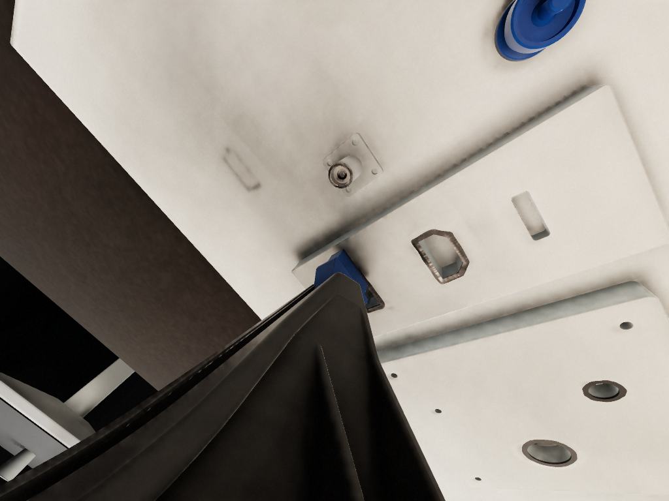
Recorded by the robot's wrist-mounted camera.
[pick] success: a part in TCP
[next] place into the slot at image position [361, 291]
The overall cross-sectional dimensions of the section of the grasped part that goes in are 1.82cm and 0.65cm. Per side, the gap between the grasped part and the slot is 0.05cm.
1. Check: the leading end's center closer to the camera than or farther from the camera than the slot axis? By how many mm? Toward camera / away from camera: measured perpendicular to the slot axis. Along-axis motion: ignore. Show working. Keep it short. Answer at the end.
Leading end at (350, 269), slot at (361, 291)
Gap along the axis ≈ 2.5 mm
Pushed straight in, it lands at (351, 266)
Its miss has a component of 19.2 px closer to the camera
Scale that way ≈ 1.86 px/mm
Offset = 19.2 / 1.86 = 10.3 mm
Final answer: Closer, 10.3 mm

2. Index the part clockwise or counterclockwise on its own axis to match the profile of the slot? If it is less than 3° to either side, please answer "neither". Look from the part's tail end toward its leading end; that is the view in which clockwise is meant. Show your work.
Across its leading end, its midline runs from (337, 252) to (362, 286)
Matched to the slot, that would run from (337, 252) to (362, 285)
So it's rolled about 1° clockwise
Final answer: neither

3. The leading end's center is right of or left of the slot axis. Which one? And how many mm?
Left, 8.0 mm

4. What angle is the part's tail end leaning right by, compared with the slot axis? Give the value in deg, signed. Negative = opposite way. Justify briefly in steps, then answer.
Leading end at (350, 269)
10 mm back along its center line: (343, 282)
If it were straight, that would be at (343, 282)
The difference has a component of 0.5 px left
At about 2.62 px/mm, that's 0.5 / 2.62 = 0.2 mm
Its tail end leans asin(0.2 / 10) = 1° that way, so its leading end points right
Final answer: -1

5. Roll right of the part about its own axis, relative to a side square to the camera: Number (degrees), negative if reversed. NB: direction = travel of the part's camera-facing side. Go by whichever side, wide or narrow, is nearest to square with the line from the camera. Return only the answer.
31
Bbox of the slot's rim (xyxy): [342, 271, 380, 309]
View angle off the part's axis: 35°
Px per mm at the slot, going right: 2.3
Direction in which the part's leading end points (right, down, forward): [0.32, -0.45, 0.83]
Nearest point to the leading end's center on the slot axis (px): (360, 294)
